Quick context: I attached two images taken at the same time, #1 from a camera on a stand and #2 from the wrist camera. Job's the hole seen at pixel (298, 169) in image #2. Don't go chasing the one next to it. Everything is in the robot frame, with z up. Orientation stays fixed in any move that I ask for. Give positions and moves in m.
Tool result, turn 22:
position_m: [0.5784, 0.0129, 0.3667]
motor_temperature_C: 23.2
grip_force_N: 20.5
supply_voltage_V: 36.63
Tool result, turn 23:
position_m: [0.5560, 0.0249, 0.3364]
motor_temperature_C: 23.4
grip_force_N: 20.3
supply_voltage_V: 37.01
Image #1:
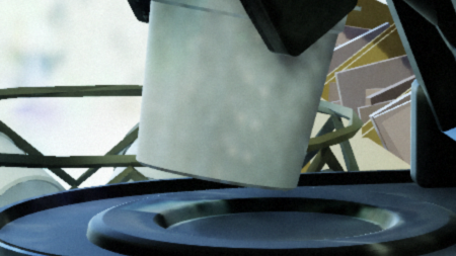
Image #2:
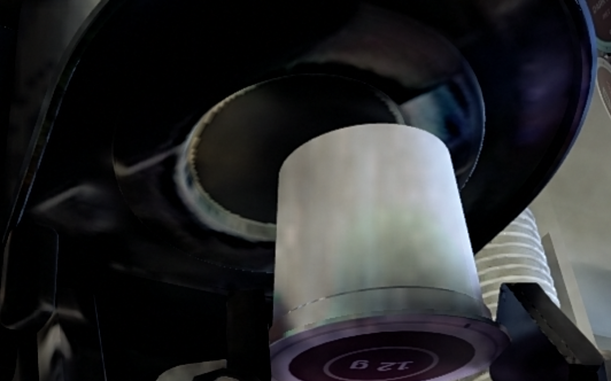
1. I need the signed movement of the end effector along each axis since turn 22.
[-0.0224, 0.0120, -0.0303]

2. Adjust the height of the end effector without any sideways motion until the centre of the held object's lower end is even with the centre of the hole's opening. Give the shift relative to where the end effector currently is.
[0.0000, 0.0000, -0.0083]
